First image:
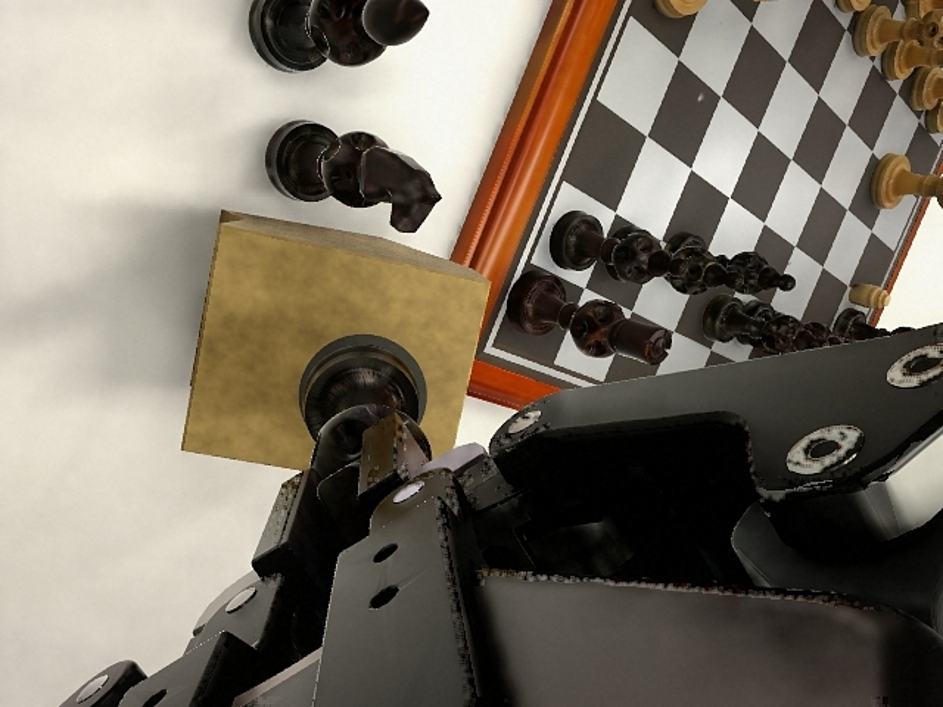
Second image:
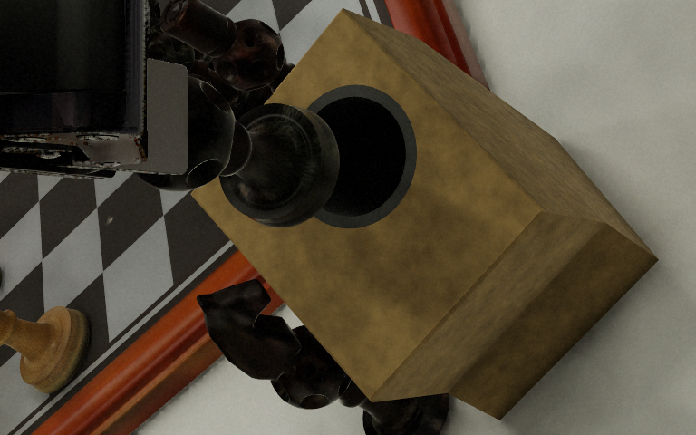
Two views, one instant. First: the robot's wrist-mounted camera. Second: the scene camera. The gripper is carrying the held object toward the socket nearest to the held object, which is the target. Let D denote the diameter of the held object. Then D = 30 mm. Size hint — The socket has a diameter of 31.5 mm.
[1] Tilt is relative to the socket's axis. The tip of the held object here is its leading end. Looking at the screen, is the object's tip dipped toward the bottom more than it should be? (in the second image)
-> Yes
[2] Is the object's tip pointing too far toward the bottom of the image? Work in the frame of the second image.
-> Yes
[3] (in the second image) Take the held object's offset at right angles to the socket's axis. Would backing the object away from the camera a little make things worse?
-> Yes
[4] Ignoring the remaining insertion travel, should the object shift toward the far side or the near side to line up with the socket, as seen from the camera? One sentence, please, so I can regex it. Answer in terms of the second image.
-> It should shift toward the near side.
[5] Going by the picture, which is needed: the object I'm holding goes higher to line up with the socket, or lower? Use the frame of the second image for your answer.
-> higher
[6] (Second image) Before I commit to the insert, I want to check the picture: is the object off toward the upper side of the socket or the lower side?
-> It's off toward the lower side in the picture.
